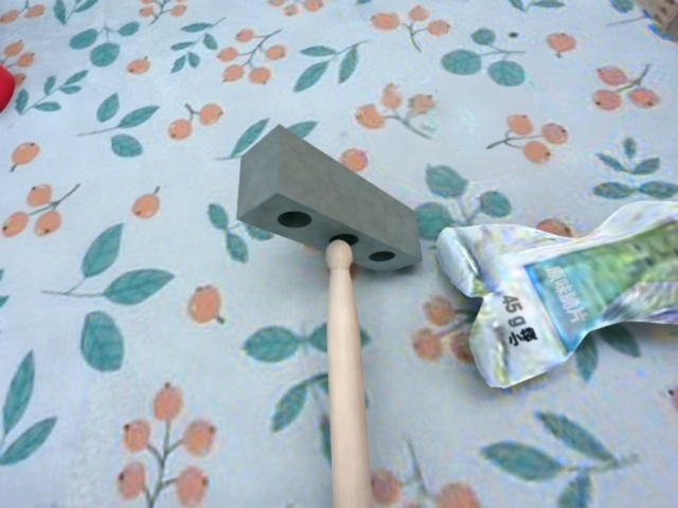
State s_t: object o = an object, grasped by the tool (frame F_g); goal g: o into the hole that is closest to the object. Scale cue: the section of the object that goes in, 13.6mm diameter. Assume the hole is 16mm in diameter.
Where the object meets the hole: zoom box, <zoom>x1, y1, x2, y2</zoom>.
<zoom>240, 210, 400, 370</zoom>
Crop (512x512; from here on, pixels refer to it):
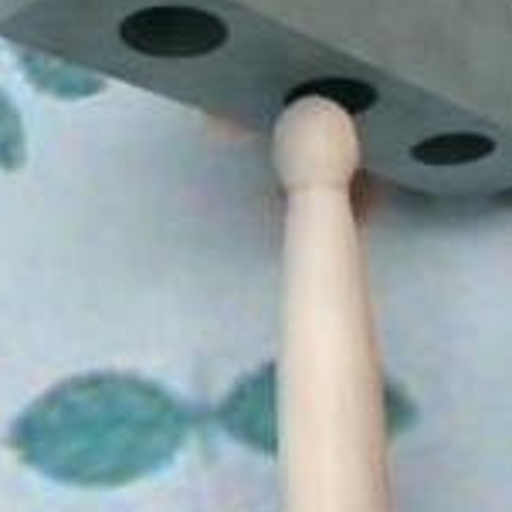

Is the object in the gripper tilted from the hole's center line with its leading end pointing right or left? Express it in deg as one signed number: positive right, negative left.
-0.1

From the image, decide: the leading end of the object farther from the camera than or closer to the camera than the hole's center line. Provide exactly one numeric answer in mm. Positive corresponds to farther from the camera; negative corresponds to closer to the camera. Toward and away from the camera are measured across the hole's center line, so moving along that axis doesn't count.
-6

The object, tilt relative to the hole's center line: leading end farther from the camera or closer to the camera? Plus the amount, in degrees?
Closer, 5.5°

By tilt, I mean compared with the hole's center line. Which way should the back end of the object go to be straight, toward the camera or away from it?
Toward the camera, by 5.5°.
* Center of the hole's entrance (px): (330, 98)
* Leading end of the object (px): (312, 98)
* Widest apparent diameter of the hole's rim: 95 px
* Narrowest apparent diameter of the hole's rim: 41 px
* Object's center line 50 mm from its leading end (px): (330, 413)
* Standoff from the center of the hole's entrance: 3 mm
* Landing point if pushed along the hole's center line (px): (311, 83)
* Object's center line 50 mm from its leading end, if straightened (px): (329, 410)
